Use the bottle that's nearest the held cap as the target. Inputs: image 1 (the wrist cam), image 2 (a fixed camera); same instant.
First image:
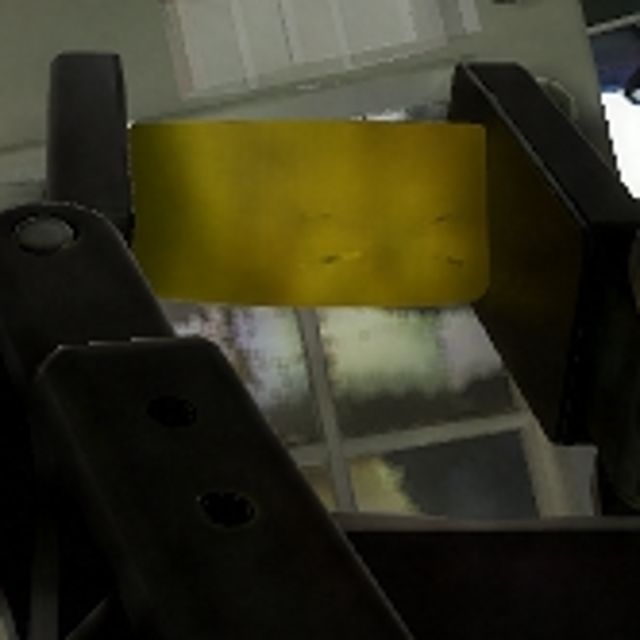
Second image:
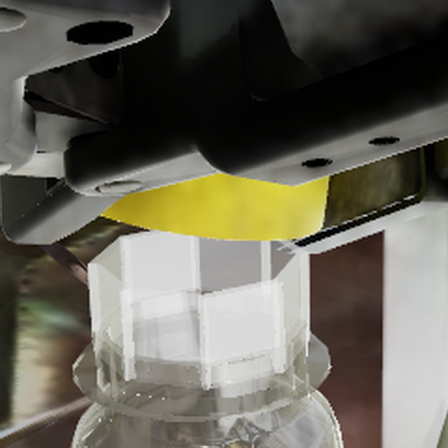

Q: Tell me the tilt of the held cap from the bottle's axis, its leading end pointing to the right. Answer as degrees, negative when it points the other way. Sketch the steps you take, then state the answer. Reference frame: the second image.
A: Leading end at [194, 209]
10 mm back along its center line: [204, 136]
If it were straight, that would be at [192, 137]
The difference has a component of 12.2 px to the right
At about 7.52 px/mm, that's 12.2 / 7.52 = 1.6 mm
Its tail end leans asin(1.6 / 10) = 9° that way, so its leading end points to the left
Answer: -9
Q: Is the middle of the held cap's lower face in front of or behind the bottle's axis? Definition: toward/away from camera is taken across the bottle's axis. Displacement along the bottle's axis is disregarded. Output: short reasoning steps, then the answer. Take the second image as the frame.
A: The second image: leading end at [194, 209], bottle at [197, 257]
The first image: leading end at [303, 125], bottle at [327, 68]
Let g be the gap along the axis, d the offset away from the second image's camera, and s the offset to the right in the second image
s ≈ -0.2 mm
In the second image it looks 6.5 mm out along the axis: 0.94 g + 0.34 d = 6.5
In the first image it looks -3.4 mm across the axis (right is positive): -0.6 d - 0.8 s = -3.4
Solving: g = 4.8 mm, d = 5.9 mm
Answer: behind
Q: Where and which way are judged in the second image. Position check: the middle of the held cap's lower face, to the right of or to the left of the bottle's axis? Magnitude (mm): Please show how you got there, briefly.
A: Leading end at [194, 209], bottle at [197, 257]
Gap along the axis ≈ 4.8 mm
Pushed straight on, it lands at [195, 242]
Its miss has a component of 1.3 px to the left
Scale that way ≈ 7.46 px/mm
Offset = 1.3 / 7.46 = 0.2 mm
Answer: left, 0.2 mm
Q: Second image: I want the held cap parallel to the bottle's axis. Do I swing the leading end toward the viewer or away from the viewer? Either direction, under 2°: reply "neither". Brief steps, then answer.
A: Leading end at [194, 209]
10 mm back along its center line: [204, 136]
If it were straight, that would be at [192, 137]
The difference has a component of 2.2 px away from the viewer
At about 2.04 px/mm, that's 2.2 / 2.04 = 1.1 mm
Its tail end leans asin(1.1 / 10) = 6° that way, so its leading end points toward the viewer
Answer: away
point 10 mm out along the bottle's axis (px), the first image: [349, 172]
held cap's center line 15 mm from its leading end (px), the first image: [306, 282]
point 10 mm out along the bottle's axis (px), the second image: [195, 185]
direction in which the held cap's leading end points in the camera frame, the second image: [-0.12, 0.96, 0.25]
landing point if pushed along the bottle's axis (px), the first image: [293, 77]
